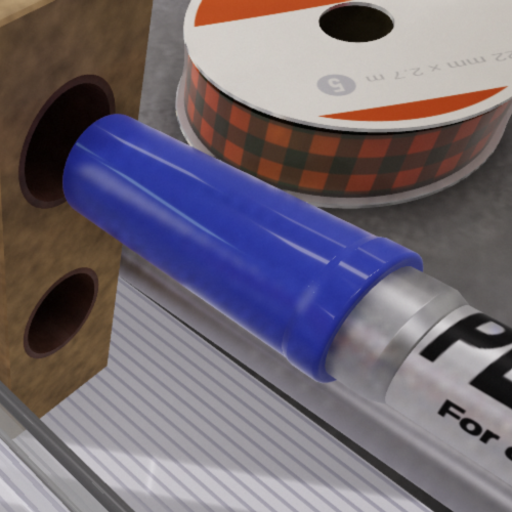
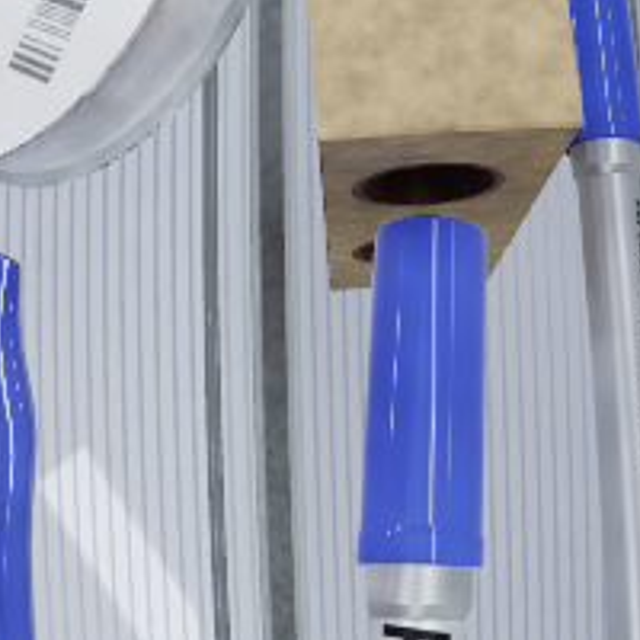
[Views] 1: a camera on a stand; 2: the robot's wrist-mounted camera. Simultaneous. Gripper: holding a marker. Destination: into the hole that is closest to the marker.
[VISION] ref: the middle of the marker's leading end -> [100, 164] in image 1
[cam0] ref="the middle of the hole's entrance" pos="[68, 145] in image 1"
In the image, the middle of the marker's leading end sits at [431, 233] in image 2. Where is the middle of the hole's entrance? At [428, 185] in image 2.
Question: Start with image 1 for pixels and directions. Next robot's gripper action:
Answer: Tilt the marker's back end 9 degrees to the far side, pivoting on its leading end. Then slide it straight in.
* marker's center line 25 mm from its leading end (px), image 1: [222, 236]
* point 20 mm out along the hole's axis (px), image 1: [166, 200]
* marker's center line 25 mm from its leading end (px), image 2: [425, 405]
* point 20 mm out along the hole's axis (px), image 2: [441, 321]
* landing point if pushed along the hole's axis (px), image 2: [426, 185]
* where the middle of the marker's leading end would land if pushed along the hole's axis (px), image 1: [67, 145]
